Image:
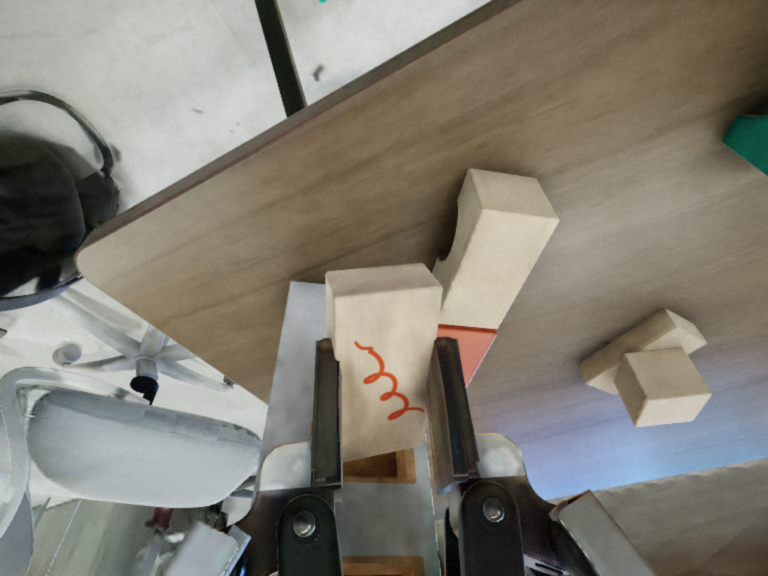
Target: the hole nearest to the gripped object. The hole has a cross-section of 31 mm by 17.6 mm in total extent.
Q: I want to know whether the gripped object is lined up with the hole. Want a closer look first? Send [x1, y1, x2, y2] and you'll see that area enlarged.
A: [190, 216, 550, 576]
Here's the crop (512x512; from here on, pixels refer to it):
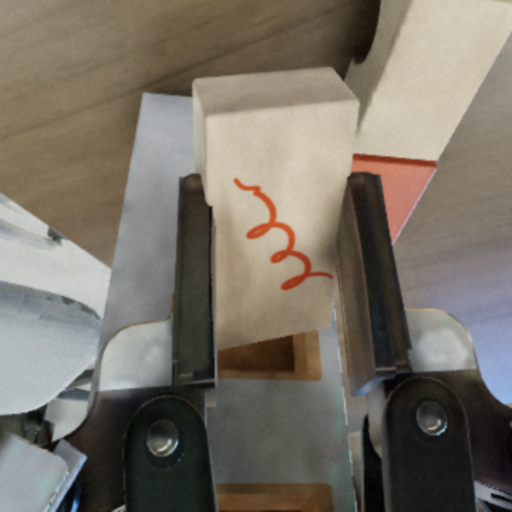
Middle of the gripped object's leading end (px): (264, 314)
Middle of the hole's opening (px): (245, 334)
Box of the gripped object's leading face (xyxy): [198, 280, 332, 353]
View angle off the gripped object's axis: 41 degrees
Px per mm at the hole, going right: 4.0
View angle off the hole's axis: 25 degrees
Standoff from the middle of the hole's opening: 13 mm
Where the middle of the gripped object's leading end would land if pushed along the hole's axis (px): (256, 337)
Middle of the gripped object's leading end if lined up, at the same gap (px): (252, 311)
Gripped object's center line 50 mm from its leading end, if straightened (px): (306, 185)

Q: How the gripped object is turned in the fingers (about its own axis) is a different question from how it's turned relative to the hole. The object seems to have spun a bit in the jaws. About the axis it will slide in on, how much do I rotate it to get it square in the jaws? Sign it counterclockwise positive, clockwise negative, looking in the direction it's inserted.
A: -11°

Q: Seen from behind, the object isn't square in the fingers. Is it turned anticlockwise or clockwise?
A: anticlockwise

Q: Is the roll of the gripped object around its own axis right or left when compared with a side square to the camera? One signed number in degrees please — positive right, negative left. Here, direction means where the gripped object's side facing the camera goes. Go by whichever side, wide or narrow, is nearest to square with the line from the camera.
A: +17

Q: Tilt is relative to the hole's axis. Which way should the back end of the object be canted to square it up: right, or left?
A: It should be canted right.

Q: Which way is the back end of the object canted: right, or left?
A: It's canted left.

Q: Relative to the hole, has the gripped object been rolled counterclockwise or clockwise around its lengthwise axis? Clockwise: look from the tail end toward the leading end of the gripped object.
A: Counterclockwise

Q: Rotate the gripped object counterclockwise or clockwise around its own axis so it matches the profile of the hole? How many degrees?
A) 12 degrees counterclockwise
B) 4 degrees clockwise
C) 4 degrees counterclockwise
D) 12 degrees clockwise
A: D

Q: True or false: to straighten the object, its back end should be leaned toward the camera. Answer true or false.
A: true
